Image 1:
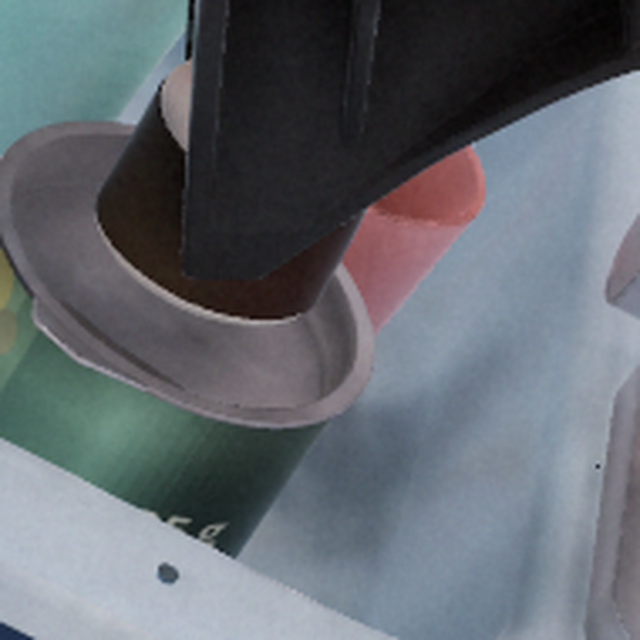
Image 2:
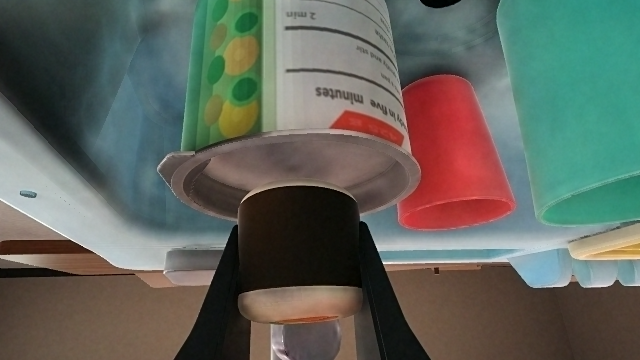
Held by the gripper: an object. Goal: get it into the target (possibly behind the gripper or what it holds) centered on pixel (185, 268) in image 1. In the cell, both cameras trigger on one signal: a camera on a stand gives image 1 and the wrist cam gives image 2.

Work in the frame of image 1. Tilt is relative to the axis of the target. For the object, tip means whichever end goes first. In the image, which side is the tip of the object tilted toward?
Right

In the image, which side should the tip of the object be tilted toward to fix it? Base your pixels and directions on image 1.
Left

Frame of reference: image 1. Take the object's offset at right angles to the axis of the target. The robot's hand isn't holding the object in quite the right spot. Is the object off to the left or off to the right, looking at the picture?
It's off to the right.

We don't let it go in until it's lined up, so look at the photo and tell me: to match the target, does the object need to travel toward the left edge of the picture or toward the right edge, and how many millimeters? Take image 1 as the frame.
Toward the left edge, 1.6 mm

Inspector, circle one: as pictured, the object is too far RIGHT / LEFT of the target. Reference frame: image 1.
Right
